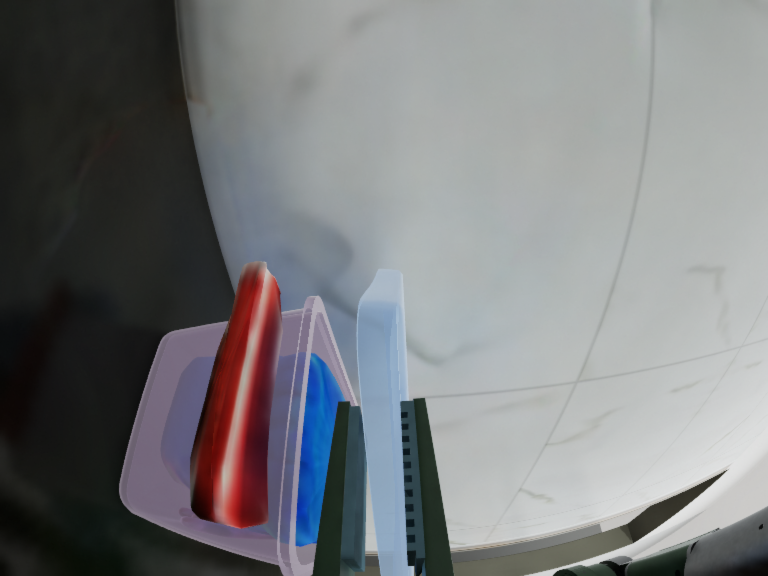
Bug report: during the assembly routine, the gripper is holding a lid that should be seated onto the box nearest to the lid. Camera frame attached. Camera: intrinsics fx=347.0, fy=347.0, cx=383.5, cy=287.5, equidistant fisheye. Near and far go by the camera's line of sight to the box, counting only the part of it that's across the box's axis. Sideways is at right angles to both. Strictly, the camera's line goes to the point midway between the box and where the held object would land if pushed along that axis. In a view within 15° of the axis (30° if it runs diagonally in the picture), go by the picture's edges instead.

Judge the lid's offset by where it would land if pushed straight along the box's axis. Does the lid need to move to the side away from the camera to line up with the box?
Yes
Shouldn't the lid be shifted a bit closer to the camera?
No
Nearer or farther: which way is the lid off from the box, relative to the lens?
Nearer
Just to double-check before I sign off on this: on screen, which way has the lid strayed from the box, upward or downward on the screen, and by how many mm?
Upward, 4 mm
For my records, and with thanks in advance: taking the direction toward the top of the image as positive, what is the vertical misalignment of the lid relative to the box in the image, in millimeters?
+4 mm
